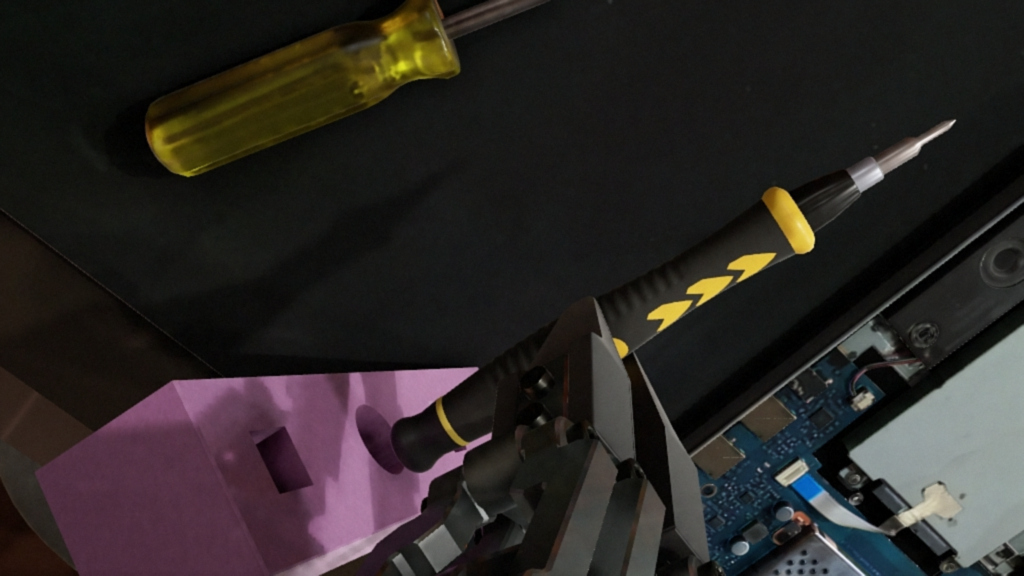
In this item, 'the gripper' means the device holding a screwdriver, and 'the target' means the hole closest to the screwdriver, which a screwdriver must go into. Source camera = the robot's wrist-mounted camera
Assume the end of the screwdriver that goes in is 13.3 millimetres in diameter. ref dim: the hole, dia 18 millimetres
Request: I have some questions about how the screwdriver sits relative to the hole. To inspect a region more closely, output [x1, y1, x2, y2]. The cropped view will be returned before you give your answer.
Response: [310, 376, 510, 576]
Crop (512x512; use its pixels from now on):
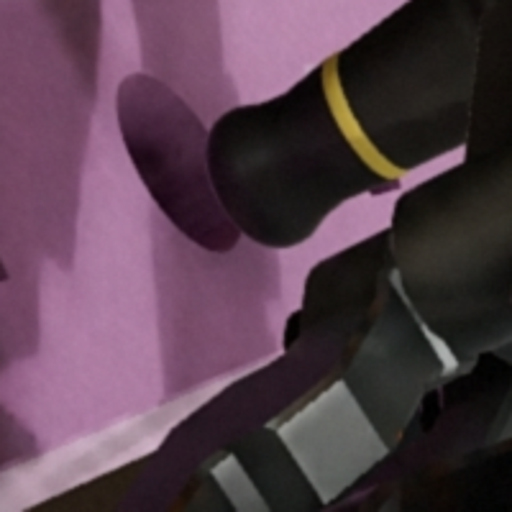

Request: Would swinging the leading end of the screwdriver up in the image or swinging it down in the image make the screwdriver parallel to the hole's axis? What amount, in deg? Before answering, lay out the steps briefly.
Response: Leading end at (236, 193)
20 mm back along its center line: (424, 81)
If it were straight, that would be at (425, 79)
The difference has a component of 0.7 px down in the image
At about 11.79 px/mm, that's 0.7 / 11.79 = 0.1 mm
Its back end leans asin(0.1 / 20) = 0° that way
So: 0°

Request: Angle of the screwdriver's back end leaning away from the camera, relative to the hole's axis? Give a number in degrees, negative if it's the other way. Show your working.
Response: If it were straight, the screwdriver would be seen about 67° from end-on
It's seen about 66° from end-on
Its back end leans 67 - 66 = 1° towards the camera, so its leading end points away from the camera
So: -1

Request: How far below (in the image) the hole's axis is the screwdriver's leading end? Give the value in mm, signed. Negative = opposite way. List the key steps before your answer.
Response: Leading end at (236, 193), hole at (180, 161)
Gap along the axis ≈ 5.0 mm
Pushed straight in, it lands at (191, 221)
Its miss has a component of 56.7 px down in the image
Scale that way ≈ 11.36 px/mm
Offset = 56.7 / 11.36 = 5.0 mm
So: 5.0

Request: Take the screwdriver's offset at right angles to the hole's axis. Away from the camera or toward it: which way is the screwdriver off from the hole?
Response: toward

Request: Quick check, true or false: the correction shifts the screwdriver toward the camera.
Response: False
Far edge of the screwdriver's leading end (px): (259, 178)
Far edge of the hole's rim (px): (214, 141)
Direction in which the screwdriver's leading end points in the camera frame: [-0.82, 0.52, 0.23]
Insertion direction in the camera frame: [-0.83, 0.52, 0.22]
